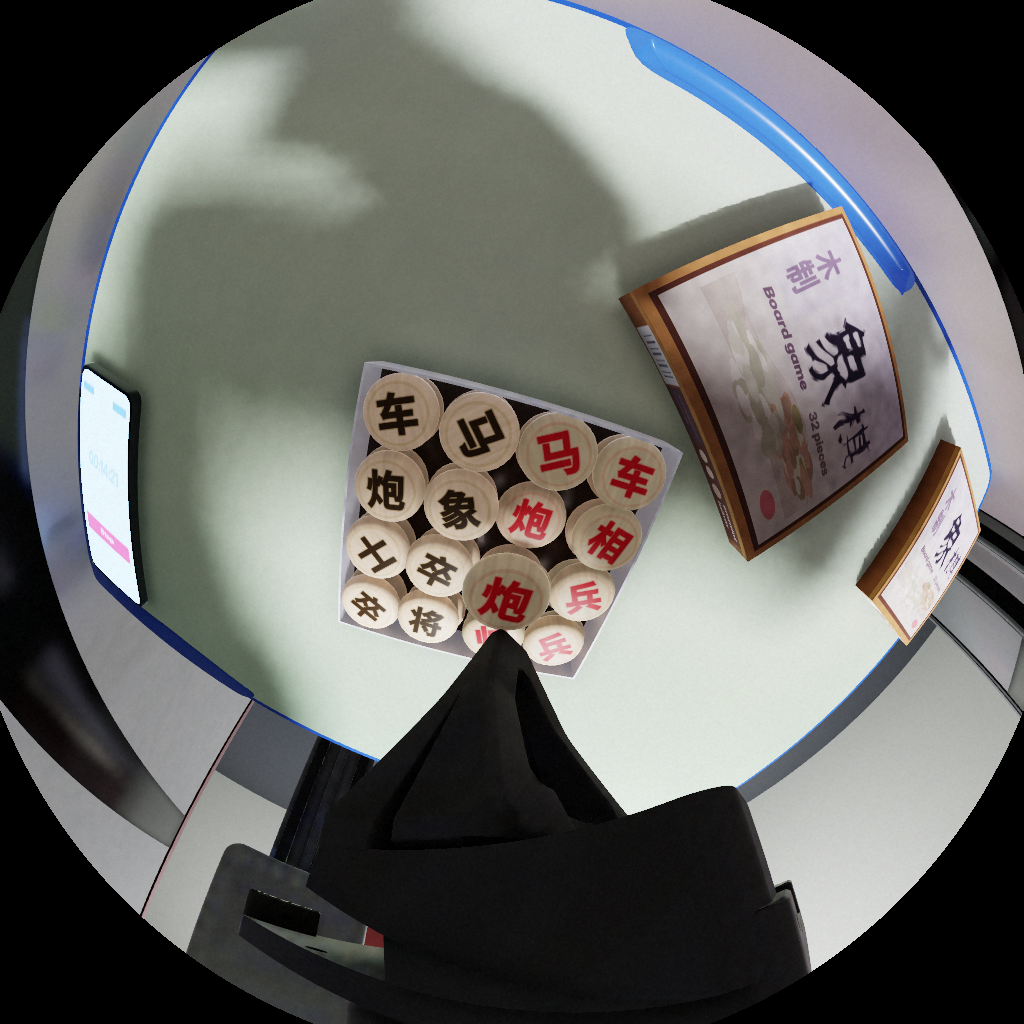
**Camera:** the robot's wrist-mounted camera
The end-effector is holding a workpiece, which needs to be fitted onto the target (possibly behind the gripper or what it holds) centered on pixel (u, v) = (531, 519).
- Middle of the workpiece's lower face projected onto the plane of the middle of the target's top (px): (509, 541)
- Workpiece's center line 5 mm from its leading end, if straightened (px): (506, 594)
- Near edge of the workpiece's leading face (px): (506, 550)
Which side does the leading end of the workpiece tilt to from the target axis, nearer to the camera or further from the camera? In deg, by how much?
0°
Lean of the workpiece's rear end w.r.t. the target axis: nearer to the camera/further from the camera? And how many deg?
0°
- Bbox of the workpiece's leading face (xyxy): [466, 550, 547, 616]
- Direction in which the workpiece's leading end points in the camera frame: [0.02, -0.39, 0.92]
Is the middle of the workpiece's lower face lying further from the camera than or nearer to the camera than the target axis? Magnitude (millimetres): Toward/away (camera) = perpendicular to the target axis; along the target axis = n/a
9.1 mm further
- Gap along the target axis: 29.6 mm
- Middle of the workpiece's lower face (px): (506, 585)
